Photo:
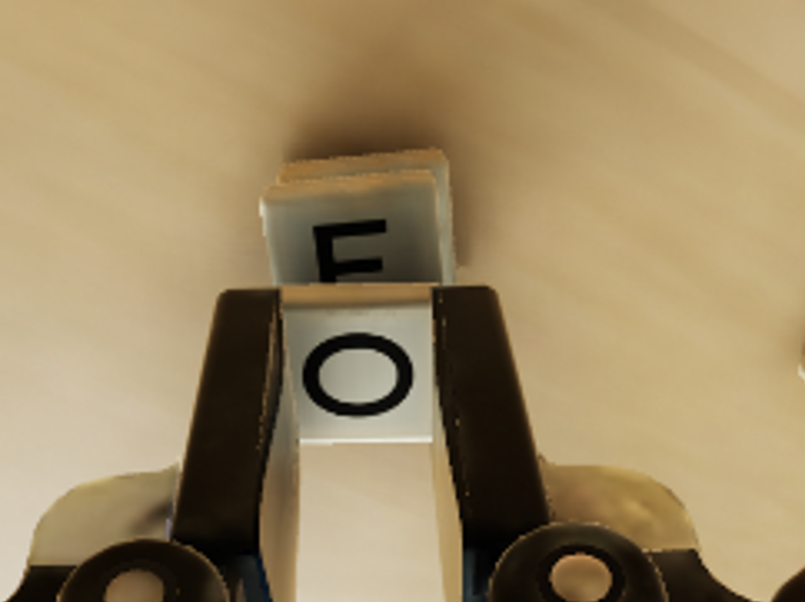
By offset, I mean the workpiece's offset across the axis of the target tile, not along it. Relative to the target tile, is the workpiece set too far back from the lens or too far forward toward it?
Too far back from the lens, 8.5 mm.
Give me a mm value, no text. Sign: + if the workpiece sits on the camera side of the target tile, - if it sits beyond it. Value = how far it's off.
-8.5
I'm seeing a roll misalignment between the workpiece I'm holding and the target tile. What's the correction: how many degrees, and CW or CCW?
5° CCW
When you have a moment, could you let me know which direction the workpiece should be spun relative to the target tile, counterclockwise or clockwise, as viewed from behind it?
Counterclockwise
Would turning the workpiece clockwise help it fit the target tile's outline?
No.
